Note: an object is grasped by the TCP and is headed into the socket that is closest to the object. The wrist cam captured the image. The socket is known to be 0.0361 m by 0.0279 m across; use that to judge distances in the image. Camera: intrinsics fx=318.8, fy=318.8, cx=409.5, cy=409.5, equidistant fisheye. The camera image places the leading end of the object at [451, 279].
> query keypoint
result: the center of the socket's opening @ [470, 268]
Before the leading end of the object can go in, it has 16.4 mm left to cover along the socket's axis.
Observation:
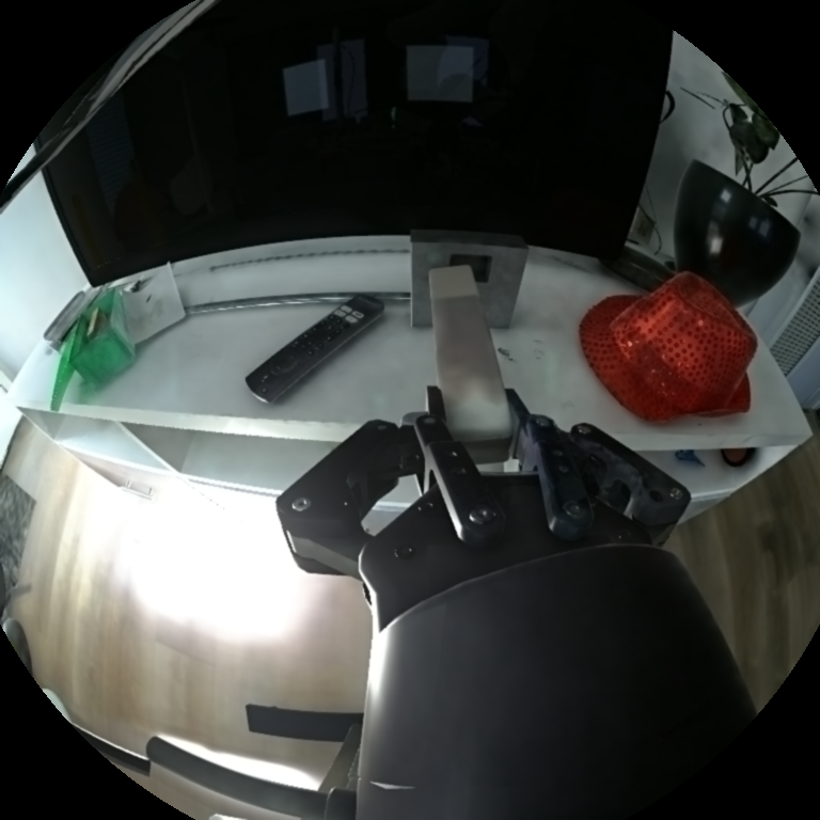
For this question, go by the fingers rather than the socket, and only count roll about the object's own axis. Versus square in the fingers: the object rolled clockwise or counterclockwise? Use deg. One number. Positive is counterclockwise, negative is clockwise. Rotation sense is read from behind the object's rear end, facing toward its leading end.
11

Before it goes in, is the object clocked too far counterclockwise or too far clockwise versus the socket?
counterclockwise

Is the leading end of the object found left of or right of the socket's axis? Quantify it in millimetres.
Left, 17.6 mm

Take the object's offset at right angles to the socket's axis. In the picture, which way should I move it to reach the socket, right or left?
right

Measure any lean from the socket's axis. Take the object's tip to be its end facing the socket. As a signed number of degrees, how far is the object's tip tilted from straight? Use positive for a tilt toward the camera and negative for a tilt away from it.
-2°

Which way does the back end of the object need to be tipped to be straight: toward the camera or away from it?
The back end needs to be tipped away from the camera.
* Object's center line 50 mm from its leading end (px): [456, 314]
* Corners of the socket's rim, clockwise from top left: [450, 253], [492, 256], [488, 282], [448, 281]
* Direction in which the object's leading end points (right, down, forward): [0.02, -0.80, 0.60]
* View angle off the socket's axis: 31 degrees
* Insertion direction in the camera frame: [0.00, -0.82, 0.57]
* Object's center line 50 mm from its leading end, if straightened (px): [457, 316]
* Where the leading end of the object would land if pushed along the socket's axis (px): [449, 269]
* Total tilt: 3 degrees
